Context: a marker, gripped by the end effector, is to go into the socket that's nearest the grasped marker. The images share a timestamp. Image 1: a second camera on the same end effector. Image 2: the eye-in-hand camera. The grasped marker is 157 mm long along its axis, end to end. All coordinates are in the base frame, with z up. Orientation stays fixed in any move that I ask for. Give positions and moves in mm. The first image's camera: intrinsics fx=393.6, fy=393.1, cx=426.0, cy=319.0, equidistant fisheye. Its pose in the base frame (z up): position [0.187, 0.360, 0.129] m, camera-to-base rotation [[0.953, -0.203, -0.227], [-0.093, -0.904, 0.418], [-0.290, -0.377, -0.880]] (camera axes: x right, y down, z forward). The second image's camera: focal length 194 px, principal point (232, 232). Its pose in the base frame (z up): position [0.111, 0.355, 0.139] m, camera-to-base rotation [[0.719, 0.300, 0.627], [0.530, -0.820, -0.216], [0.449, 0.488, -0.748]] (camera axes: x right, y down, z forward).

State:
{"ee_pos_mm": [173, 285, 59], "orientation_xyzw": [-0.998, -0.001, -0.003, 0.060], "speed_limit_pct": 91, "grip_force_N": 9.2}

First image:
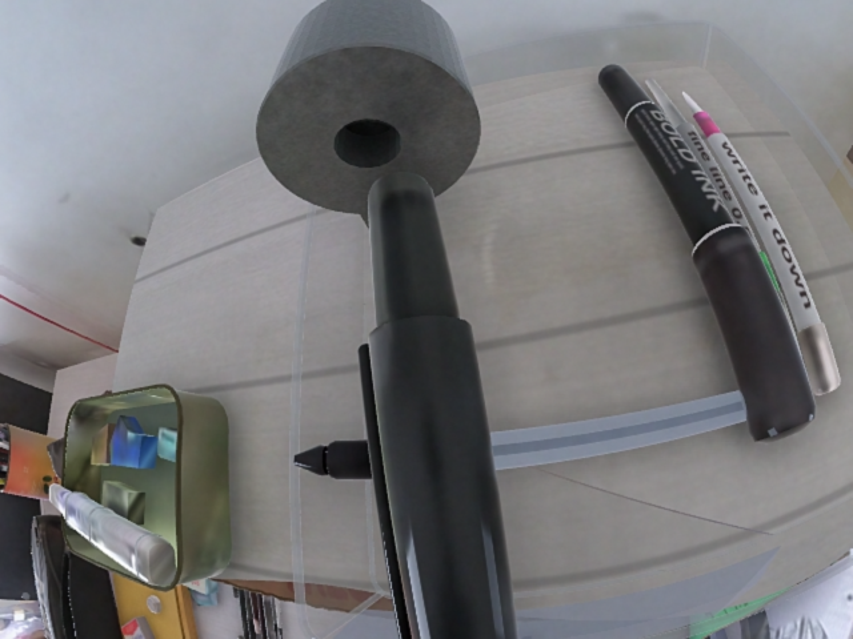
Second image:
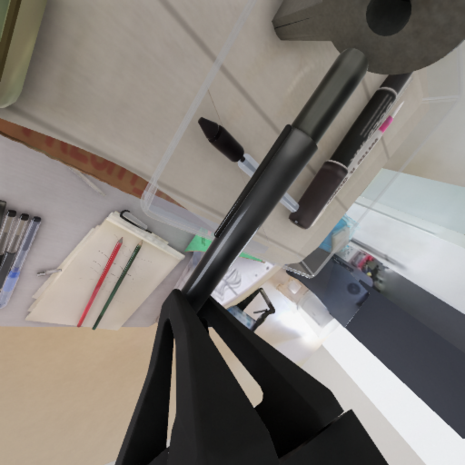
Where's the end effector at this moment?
[173, 285, 59]
